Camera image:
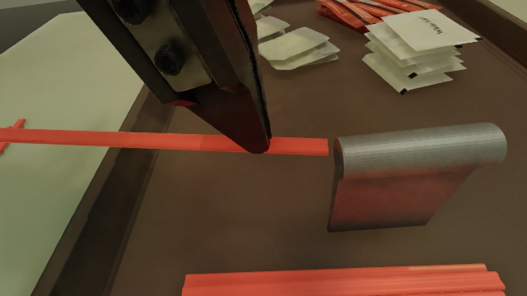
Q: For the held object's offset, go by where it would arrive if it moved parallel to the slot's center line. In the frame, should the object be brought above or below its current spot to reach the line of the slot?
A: Below
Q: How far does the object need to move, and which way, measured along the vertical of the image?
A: 4.3 mm toward the bottom
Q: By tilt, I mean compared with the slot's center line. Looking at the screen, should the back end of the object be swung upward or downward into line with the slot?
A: downward
